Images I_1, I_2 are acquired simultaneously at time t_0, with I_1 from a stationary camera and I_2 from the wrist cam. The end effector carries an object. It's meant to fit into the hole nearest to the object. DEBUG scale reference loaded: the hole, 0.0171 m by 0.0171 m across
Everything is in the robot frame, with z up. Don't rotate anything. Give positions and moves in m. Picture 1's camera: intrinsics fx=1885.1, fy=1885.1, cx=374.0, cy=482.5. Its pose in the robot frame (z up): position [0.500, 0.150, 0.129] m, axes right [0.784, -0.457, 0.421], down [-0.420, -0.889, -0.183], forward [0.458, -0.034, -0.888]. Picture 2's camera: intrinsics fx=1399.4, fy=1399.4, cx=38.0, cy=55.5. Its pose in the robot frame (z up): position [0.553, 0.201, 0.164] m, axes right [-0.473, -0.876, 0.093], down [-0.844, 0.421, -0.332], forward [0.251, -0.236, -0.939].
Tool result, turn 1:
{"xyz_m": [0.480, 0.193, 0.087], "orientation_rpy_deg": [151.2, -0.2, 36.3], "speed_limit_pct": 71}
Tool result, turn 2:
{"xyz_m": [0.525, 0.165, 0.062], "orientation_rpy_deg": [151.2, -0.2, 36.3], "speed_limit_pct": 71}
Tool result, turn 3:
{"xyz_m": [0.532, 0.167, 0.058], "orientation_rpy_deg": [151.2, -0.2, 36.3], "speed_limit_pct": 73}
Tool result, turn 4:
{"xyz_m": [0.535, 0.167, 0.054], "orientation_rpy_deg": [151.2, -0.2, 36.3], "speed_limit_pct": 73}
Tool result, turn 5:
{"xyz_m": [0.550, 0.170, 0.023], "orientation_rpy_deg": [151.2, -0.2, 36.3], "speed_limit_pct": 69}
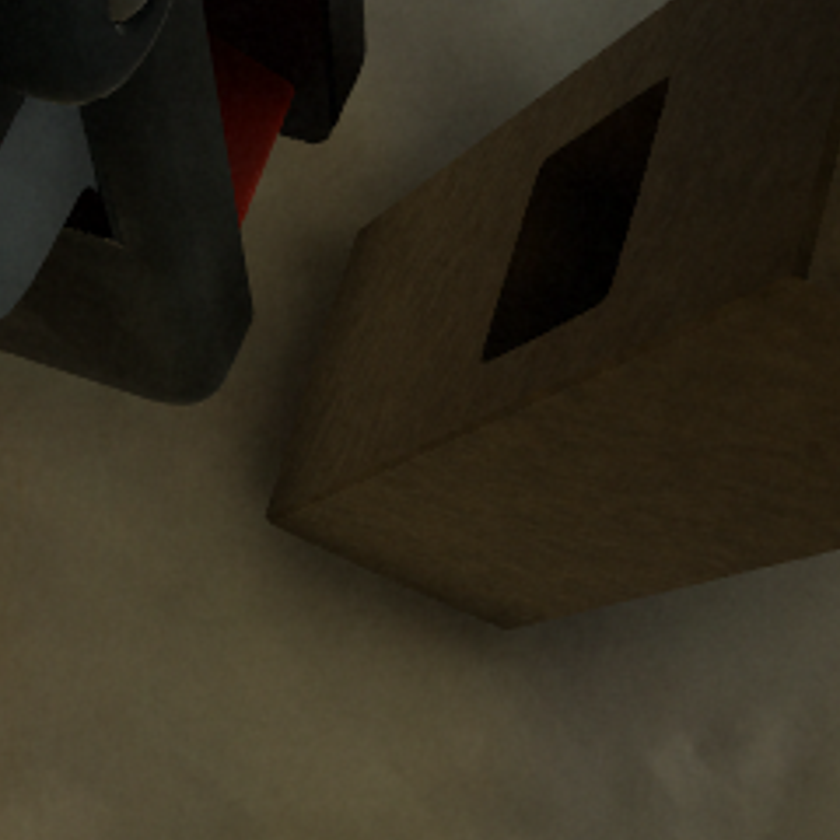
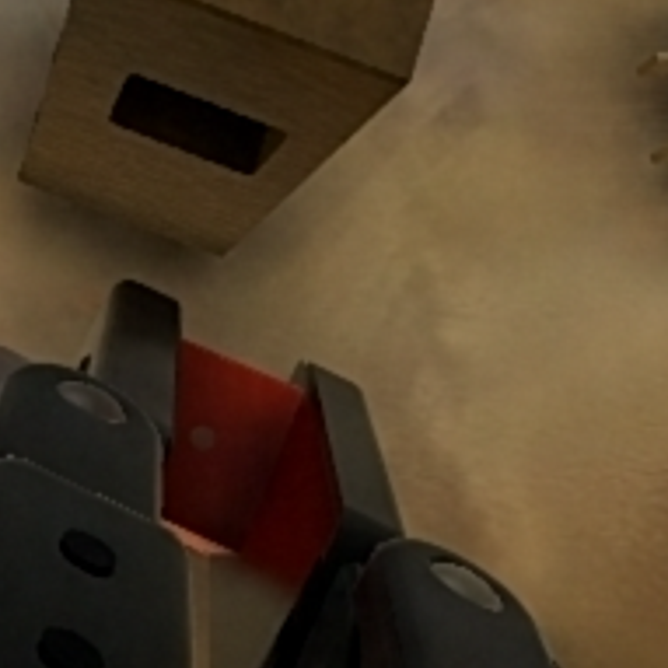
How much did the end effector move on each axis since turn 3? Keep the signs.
[0.018, 0.003, -0.035]
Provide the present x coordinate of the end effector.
0.550 m
